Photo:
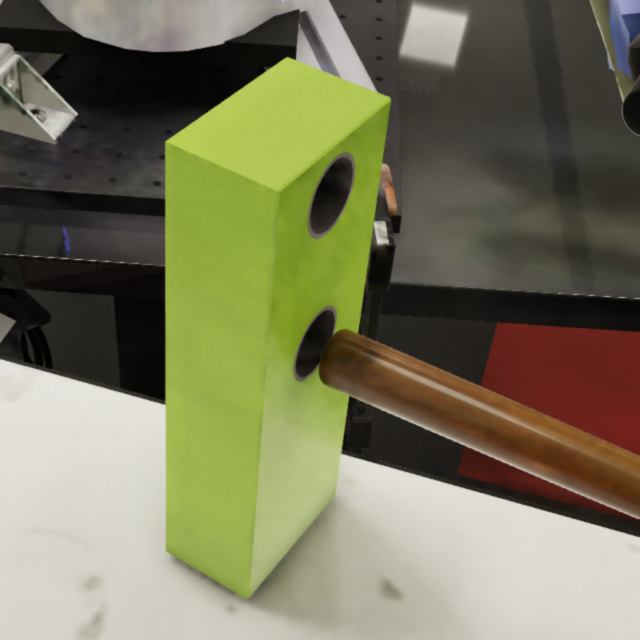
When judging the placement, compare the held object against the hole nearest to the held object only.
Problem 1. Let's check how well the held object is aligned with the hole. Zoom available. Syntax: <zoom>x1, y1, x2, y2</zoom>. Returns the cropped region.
<zoom>260, 270, 520, 530</zoom>
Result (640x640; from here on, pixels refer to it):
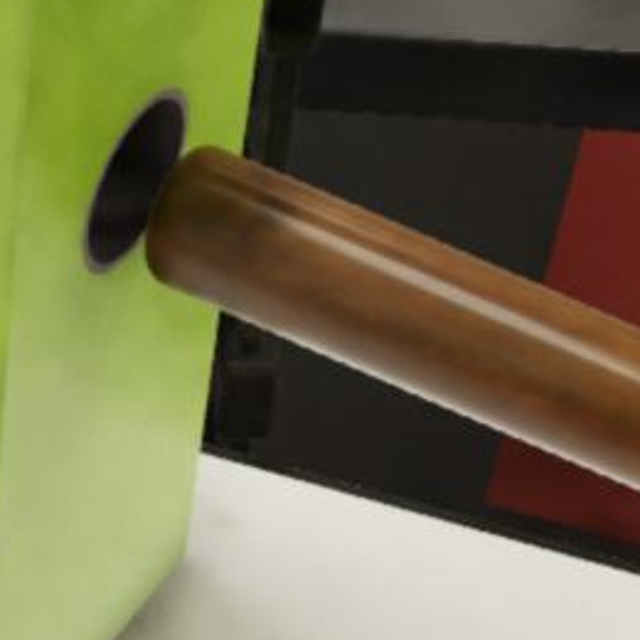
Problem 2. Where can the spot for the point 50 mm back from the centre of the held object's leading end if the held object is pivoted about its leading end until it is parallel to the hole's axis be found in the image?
(575, 405)
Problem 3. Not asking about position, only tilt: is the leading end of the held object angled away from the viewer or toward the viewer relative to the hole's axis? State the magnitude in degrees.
away, 2.9°
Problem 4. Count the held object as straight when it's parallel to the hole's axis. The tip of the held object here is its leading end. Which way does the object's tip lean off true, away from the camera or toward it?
Away
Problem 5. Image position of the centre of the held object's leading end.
(171, 207)
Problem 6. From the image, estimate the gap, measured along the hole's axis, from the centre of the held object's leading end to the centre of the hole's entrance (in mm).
5 mm
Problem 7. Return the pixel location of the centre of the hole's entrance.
(136, 181)
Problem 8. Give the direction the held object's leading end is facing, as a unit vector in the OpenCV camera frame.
[-0.84, -0.36, 0.40]
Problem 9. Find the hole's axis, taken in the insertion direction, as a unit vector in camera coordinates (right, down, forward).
[-0.84, -0.40, 0.35]
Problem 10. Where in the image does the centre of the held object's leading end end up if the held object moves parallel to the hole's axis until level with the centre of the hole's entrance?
(132, 188)
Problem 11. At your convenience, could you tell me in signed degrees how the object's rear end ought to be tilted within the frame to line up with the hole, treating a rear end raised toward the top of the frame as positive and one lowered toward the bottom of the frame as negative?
-2.2°
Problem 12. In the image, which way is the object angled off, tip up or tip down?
Tip down
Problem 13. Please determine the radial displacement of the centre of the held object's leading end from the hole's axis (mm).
1 mm
